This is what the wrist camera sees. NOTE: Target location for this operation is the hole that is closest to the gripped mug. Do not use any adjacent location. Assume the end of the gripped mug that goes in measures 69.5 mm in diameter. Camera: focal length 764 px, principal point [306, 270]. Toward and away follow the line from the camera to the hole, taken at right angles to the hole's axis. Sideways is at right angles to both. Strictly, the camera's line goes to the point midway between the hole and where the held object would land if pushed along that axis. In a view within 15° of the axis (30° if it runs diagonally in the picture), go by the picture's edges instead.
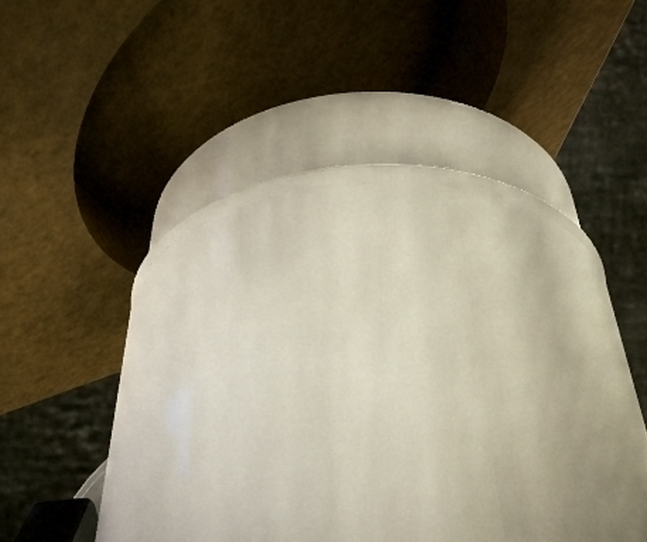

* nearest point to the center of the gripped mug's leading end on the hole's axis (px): [353, 200]
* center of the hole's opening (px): [307, 134]
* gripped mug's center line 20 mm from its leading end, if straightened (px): [424, 337]
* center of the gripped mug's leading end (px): [360, 241]
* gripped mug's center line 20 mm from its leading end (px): [366, 348]
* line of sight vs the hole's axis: 52°
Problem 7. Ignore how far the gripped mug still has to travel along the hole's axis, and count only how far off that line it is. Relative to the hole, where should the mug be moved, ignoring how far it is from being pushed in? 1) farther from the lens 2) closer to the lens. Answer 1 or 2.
2
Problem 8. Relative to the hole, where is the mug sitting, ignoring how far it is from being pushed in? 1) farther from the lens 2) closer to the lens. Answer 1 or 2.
1
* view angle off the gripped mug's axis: 53°
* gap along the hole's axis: 15 mm
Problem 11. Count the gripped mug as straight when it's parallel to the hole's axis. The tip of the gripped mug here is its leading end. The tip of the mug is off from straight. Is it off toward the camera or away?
away
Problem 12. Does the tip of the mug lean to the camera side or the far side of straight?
It leans to the far side, by 12°.
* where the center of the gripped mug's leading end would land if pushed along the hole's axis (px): [317, 177]
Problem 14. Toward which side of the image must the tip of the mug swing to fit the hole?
Left
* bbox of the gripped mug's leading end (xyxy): [155, 85, 569, 341]
